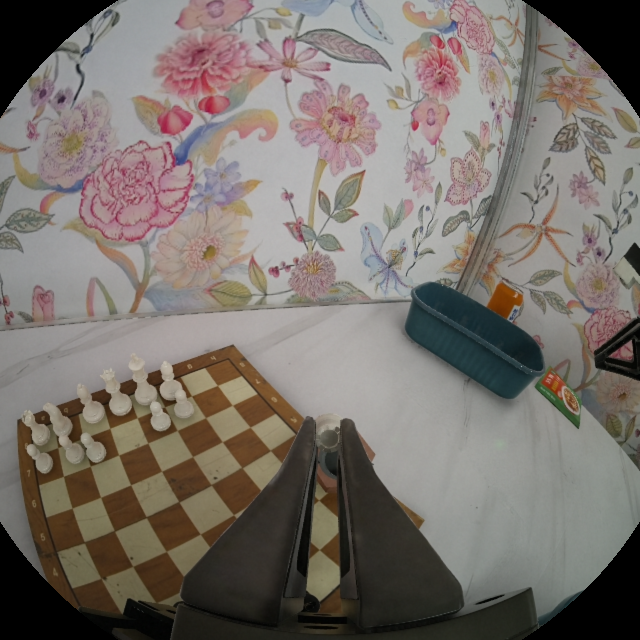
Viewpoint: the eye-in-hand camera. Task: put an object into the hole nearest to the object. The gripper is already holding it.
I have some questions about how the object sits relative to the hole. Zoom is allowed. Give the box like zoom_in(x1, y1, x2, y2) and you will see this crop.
zoom_in(260, 400, 380, 520)
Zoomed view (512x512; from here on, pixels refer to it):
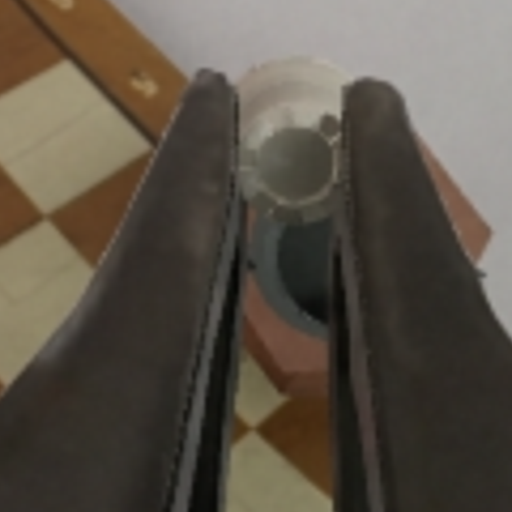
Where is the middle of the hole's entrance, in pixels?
(347, 247)
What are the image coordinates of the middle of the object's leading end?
(295, 136)
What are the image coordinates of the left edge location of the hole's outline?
(264, 250)
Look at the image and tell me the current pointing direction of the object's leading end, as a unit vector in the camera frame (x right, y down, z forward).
[0.03, 0.32, 0.95]
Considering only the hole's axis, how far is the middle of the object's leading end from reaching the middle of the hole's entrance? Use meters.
Can't tell exactly from nearly end-on: roughly 0.030 to 0.047 m. A side view would help.
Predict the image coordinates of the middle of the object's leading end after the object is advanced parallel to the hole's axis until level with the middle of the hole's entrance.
(324, 184)
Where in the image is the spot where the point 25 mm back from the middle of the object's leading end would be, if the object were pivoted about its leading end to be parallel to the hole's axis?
(264, 83)
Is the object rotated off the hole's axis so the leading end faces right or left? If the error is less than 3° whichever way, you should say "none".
left
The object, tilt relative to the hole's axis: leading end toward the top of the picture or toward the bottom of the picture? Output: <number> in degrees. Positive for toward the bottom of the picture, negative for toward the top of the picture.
-17
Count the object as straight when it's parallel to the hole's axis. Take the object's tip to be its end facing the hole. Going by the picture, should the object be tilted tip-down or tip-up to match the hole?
tip-down
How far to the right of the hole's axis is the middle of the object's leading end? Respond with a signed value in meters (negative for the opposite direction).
-0.003
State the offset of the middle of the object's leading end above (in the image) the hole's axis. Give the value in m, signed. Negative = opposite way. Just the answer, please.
+0.009
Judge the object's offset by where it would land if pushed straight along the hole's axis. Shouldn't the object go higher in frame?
No
